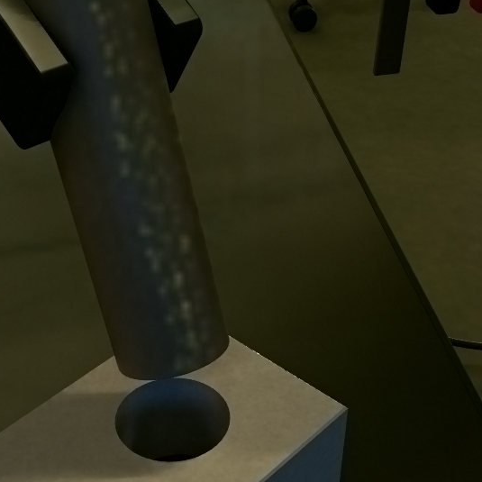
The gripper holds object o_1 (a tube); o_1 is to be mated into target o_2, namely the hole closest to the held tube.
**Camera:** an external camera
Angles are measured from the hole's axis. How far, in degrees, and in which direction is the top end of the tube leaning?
10.7° to the left

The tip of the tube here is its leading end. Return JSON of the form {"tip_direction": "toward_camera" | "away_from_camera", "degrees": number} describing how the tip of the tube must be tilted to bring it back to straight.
{"tip_direction": "away_from_camera", "degrees": 18.6}

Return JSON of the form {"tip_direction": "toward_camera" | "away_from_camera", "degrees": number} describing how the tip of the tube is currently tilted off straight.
{"tip_direction": "toward_camera", "degrees": 18.6}

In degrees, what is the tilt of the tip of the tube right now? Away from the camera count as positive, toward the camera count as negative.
-18.6°

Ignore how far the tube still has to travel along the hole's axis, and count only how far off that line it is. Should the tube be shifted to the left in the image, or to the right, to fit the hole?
It should be shifted to the left.

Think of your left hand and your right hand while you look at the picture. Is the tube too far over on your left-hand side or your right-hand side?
It's too far over on the right-hand side.

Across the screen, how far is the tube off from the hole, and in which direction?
1.2 mm to the right

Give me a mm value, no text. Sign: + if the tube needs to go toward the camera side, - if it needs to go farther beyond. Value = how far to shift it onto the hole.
1.5

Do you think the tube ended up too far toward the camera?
No

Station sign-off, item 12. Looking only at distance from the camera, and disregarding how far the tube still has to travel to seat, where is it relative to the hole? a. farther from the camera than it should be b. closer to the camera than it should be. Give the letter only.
a
